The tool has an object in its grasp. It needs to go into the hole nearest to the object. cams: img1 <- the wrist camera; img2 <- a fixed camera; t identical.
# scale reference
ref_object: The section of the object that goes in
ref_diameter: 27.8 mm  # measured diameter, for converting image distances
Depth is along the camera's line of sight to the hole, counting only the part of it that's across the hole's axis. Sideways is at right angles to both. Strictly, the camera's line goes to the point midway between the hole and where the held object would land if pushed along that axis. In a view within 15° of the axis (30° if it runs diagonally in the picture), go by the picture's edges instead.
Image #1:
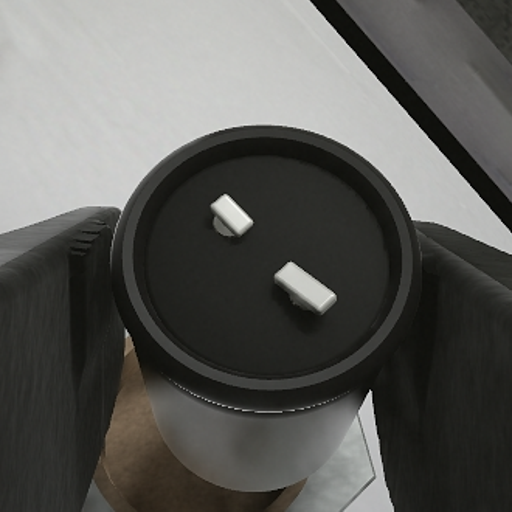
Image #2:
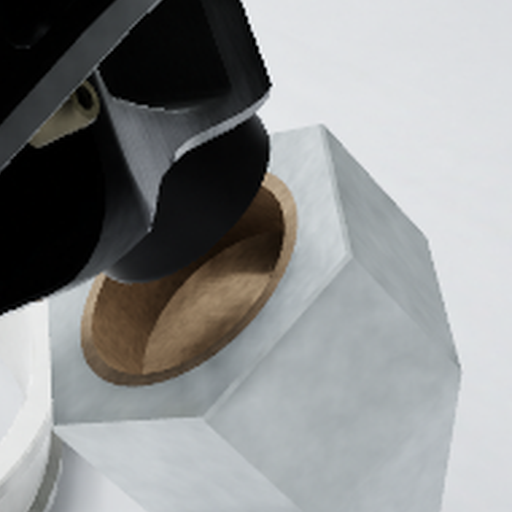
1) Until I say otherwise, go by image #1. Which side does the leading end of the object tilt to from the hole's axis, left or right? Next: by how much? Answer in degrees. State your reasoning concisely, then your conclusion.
Leading end at (253, 390)
30 mm back along its center line: (261, 308)
If it were straight, that would be at (267, 316)
The difference has a component of 6.1 px left
At about 9.44 px/mm, that's 6.1 / 9.44 = 0.6 mm
Its tail end leans asin(0.6 / 30) = 1° that way, so its leading end points right
Answer: right, 1°
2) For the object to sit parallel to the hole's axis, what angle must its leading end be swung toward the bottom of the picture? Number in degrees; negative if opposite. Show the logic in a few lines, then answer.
Leading end at (253, 390)
30 mm back along its center line: (261, 308)
If it were straight, that would be at (267, 316)
The difference has a component of 8.0 px toward the top of the picture
At about 8.92 px/mm, that's 8.0 / 8.92 = 0.9 mm
Its tail end leans asin(0.9 / 30) = 2° that way, so its leading end points toward the bottom of the picture
Answer: -2
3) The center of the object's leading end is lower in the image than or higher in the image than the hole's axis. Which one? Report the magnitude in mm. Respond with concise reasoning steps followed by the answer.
Leading end at (253, 390), hole at (202, 420)
Gap along the axis ≈ 9.8 mm
Pushed straight in, it lands at (249, 407)
Its miss has a component of 13.7 px toward the top of the picture
Scale that way ≈ 6.73 px/mm
Offset = 13.7 / 6.73 = 2.0 mm
Answer: higher, 2.0 mm
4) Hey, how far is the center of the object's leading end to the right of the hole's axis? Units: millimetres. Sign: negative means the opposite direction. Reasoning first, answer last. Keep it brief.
Leading end at (253, 390), hole at (202, 420)
Gap along the axis ≈ 9.8 mm
Pushed straight in, it lands at (249, 407)
Its miss has a component of 46.7 px right
Scale that way ≈ 6.75 px/mm
Offset = 46.7 / 6.75 = 6.9 mm
Answer: 6.9
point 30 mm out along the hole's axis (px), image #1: (201, 361)
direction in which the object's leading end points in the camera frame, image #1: [-0.04, 0.46, 0.89]
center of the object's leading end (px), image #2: (185, 200)
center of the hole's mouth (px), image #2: (185, 275)
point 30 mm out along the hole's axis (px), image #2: (40, 134)
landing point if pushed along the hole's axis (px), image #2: (230, 245)
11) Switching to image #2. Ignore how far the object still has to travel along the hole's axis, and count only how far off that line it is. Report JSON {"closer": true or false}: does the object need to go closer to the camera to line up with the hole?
{"closer": false}
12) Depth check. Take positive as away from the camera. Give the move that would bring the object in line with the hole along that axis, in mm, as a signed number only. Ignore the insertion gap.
+2.5
